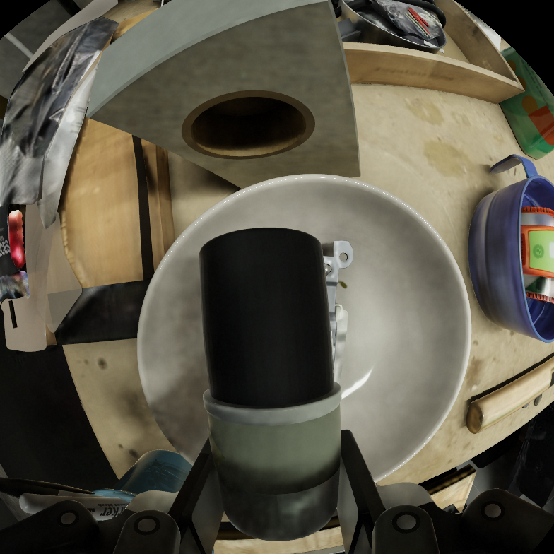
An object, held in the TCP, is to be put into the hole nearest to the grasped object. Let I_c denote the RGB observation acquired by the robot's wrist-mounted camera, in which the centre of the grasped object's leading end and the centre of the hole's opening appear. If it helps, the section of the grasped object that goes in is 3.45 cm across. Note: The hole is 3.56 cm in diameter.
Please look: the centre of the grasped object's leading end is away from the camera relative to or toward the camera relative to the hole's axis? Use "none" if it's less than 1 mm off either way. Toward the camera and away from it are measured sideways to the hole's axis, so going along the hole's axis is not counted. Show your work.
Leading end at [259, 246], hole at [248, 131]
Gap along the axis ≈ 37.4 mm
Pushed straight in, it lands at [248, 131]
Its miss has a component of 0.3 px toward the camera
Scale that way ≈ 1.62 px/mm
Offset = 0.3 / 1.62 = 0.2 mm
=> none
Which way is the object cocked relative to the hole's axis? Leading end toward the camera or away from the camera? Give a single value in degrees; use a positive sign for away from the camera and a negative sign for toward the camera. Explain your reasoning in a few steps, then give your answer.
If it were straight, the object would be seen about 83° from end-on
It's seen about 73° from end-on
Its back end leans 83 - 73 = 10° toward the camera, so its leading end points away from the camera
=> 10
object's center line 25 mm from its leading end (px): [267, 336]
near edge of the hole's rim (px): [245, 96]
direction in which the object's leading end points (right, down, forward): [-0.08, -1.00, 0.04]
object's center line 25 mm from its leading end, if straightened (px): [267, 334]
